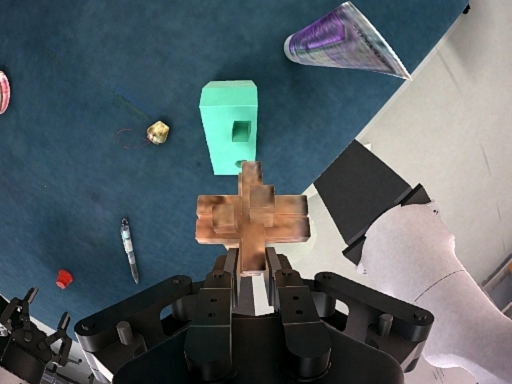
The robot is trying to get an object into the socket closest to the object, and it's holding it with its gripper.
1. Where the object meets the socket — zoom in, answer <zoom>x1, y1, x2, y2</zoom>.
<zoom>100, 30, 400, 330</zoom>
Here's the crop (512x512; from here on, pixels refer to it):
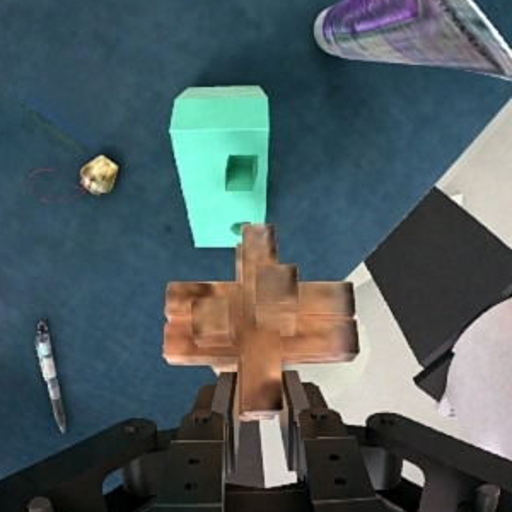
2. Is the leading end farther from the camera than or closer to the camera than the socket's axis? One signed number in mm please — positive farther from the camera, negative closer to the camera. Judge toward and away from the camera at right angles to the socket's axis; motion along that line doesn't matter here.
-10
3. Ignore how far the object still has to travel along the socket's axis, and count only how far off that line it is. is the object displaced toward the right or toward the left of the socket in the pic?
toward the right
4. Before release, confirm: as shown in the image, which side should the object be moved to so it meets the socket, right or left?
Left
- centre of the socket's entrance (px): (240, 173)
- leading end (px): (255, 241)
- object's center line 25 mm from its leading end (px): (256, 295)
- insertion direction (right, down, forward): [-0.02, -0.90, 0.43]
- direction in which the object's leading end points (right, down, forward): [-0.02, -0.90, 0.44]
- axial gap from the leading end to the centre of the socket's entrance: 45 mm
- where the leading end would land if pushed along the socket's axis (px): (254, 161)
